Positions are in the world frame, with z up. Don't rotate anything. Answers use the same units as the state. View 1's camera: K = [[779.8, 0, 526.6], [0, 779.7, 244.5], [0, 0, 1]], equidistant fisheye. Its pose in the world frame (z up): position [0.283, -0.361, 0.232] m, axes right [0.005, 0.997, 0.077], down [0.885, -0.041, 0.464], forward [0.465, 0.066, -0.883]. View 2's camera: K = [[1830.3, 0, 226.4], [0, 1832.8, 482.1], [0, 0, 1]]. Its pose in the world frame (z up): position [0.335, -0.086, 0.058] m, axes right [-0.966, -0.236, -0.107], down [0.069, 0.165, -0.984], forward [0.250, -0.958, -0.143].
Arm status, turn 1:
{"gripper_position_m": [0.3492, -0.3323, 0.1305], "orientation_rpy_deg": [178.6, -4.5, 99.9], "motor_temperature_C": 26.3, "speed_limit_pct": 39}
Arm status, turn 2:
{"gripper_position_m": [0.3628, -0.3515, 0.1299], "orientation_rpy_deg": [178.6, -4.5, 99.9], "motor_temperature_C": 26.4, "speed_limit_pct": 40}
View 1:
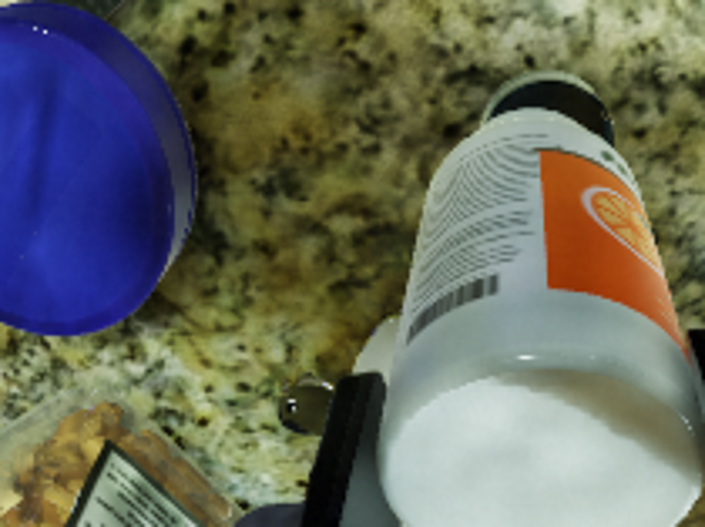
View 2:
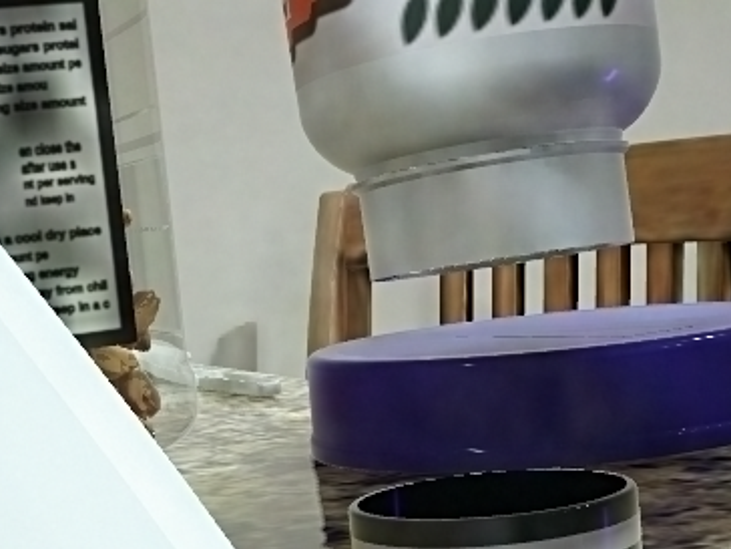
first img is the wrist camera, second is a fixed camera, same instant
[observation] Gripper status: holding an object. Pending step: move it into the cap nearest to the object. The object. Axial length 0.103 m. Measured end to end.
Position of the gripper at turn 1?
[0.3492, -0.3323, 0.1305]

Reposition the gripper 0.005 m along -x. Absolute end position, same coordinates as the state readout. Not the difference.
[0.3578, -0.3515, 0.1299]

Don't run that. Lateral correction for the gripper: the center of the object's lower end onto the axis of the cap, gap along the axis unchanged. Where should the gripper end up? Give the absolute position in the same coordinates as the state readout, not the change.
[0.3663, -0.3438, 0.1299]
